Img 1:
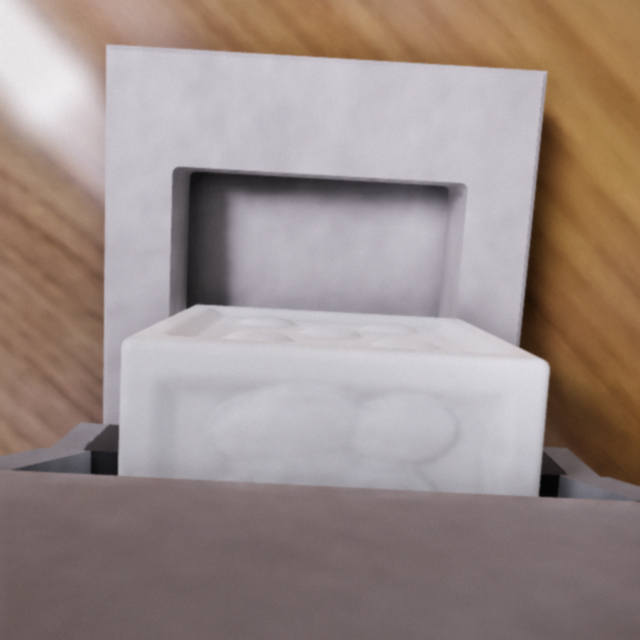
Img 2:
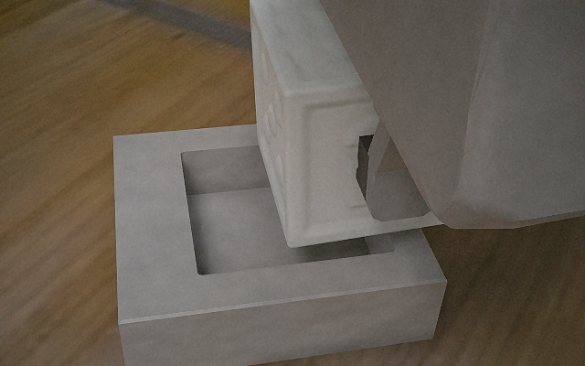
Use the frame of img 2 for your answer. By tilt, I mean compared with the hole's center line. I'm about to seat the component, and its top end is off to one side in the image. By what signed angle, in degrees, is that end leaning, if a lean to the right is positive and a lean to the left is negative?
-3.2°
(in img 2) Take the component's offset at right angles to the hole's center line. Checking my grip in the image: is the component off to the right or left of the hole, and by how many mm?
Right, 22.7 mm
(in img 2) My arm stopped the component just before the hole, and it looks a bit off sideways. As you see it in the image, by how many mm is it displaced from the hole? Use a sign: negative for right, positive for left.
-22.7 mm
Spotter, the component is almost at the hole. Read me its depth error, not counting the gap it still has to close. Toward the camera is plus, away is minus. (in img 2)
-9.7 mm
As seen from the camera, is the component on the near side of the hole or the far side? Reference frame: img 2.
far
